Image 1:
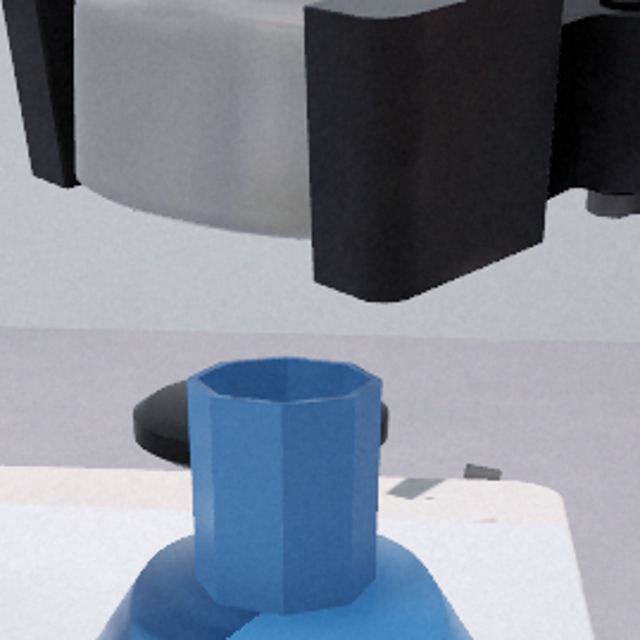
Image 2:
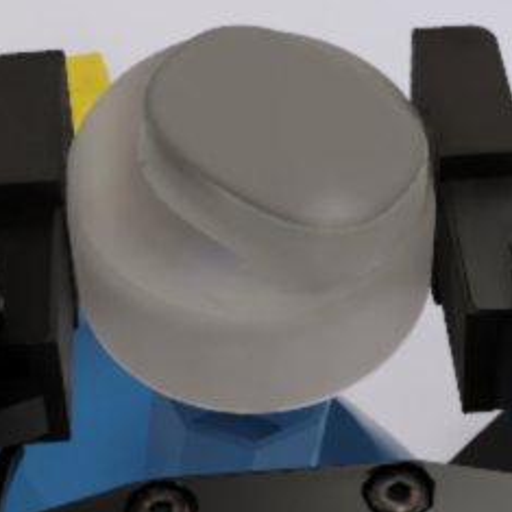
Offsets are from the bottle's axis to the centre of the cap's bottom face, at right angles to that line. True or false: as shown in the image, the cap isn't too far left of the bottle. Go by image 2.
False
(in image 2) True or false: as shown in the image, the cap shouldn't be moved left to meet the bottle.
True
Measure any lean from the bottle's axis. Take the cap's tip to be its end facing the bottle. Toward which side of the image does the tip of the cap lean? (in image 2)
Right
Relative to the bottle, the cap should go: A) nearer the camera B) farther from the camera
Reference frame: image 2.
A
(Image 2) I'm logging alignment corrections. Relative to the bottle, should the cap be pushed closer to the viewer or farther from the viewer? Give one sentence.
It should be pushed closer to the viewer.
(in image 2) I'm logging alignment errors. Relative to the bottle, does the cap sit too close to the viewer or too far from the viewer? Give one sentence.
It sits too far from the viewer.
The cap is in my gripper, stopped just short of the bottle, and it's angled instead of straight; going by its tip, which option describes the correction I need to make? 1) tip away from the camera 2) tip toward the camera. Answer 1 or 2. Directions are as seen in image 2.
2
